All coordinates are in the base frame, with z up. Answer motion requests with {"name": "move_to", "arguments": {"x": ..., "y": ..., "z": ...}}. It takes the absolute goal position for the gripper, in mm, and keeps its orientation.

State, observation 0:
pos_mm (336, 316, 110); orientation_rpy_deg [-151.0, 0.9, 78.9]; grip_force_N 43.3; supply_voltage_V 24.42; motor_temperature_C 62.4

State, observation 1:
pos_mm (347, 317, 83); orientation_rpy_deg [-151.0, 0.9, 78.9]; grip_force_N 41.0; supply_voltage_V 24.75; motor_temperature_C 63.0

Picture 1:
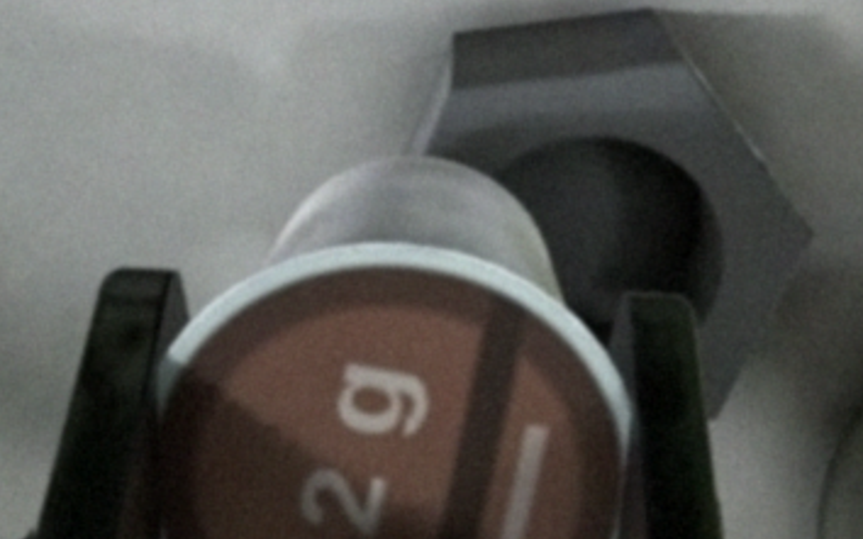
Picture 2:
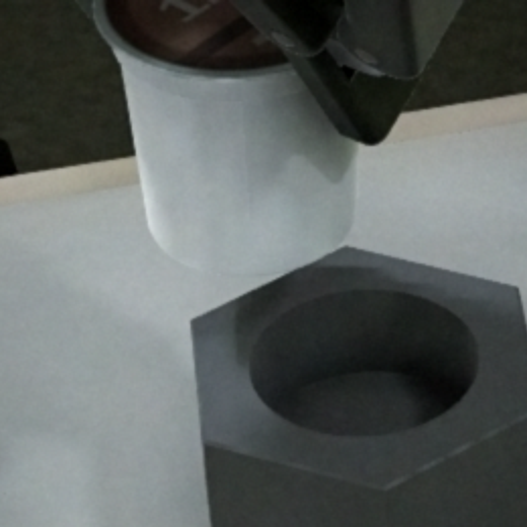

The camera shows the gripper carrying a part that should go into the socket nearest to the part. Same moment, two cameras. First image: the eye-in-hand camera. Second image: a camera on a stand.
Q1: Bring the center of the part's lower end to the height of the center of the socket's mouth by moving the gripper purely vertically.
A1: {"name": "move_to", "arguments": {"x": 347, "y": 317, "z": 65}}
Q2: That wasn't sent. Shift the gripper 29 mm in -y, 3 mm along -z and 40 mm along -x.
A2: {"name": "move_to", "arguments": {"x": 307, "y": 288, "z": 80}}
